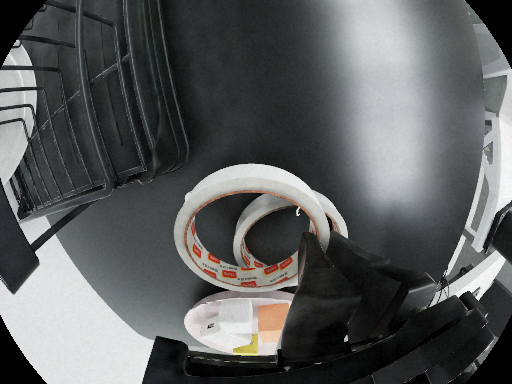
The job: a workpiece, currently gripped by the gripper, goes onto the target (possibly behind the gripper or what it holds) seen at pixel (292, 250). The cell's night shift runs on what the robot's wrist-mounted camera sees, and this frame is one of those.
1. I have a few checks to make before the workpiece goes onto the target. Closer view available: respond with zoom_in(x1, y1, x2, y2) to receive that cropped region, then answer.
zoom_in(60, 50, 370, 360)
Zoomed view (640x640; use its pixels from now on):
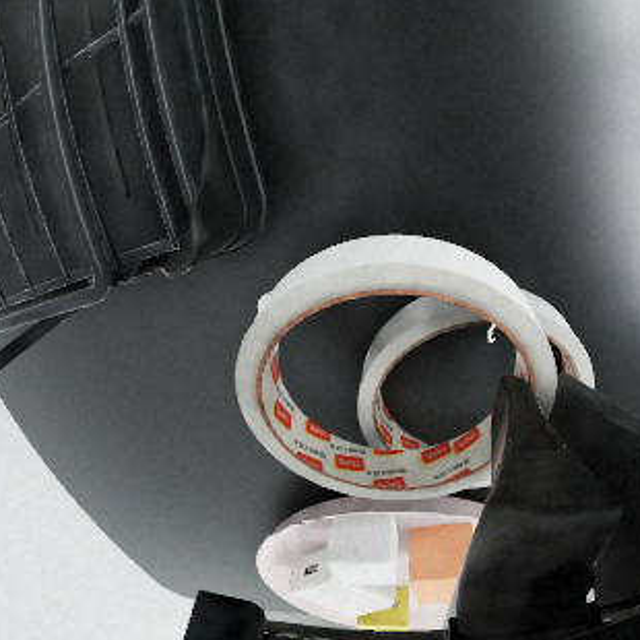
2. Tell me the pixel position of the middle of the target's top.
(479, 414)
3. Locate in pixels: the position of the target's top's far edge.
(480, 488)
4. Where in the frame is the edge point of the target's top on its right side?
(594, 396)
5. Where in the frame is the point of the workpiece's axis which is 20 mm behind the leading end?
(395, 419)
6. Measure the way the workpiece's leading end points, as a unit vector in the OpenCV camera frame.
[-0.01, -0.47, 0.88]
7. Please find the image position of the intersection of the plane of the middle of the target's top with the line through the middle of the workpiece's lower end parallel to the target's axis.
(397, 357)
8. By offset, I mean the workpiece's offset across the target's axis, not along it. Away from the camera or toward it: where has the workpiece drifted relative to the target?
Toward it
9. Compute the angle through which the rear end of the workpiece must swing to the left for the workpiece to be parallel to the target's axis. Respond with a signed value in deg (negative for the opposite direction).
+1
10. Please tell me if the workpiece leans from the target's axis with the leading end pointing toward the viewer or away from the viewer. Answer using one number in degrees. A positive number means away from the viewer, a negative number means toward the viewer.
-4
